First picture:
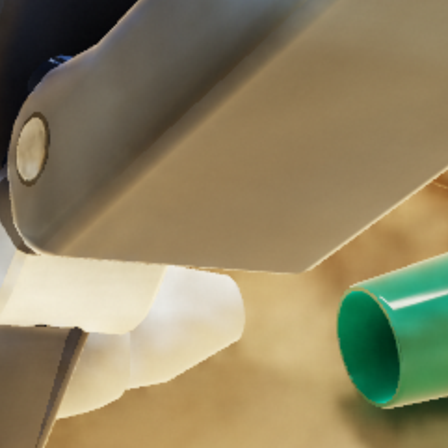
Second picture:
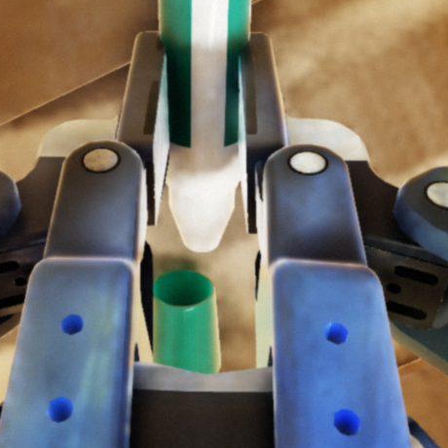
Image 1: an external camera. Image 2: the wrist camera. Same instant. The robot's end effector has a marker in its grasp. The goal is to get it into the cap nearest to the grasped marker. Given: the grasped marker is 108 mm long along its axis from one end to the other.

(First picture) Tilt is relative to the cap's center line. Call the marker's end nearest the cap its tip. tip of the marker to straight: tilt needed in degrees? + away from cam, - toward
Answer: -2°

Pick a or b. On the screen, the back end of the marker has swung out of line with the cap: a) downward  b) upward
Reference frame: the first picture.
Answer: b

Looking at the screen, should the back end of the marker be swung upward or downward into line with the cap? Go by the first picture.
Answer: downward

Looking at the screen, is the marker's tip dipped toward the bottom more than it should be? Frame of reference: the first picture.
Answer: Yes

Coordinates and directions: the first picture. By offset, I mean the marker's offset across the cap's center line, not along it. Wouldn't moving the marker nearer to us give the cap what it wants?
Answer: No

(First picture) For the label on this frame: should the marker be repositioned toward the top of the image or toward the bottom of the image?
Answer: Bottom
